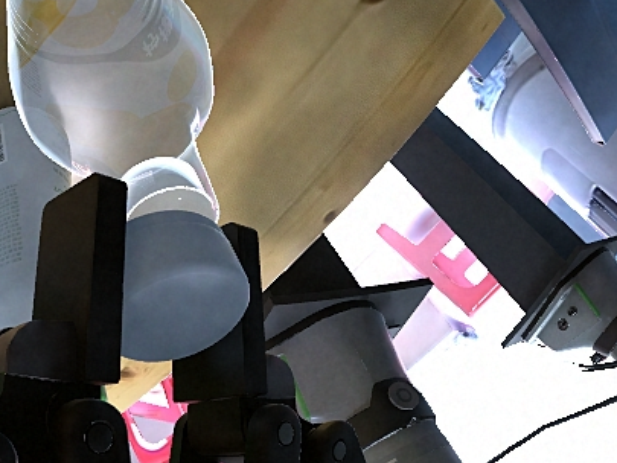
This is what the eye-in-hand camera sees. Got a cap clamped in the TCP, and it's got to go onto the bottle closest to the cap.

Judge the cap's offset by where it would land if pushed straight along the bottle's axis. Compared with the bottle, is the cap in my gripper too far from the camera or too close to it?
It's too close to the camera.

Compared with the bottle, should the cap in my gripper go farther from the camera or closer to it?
It should go farther from the camera.

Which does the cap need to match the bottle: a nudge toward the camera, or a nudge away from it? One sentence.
It needs a nudge away from the camera.

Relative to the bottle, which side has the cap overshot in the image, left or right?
Left

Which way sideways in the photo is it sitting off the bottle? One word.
left

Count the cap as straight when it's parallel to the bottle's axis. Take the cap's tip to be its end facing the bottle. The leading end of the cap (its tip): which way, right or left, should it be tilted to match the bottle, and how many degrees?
Right, 2°

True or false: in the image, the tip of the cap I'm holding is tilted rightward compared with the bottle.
False

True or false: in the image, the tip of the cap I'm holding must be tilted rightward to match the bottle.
True

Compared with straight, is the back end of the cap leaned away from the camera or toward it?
Toward the camera
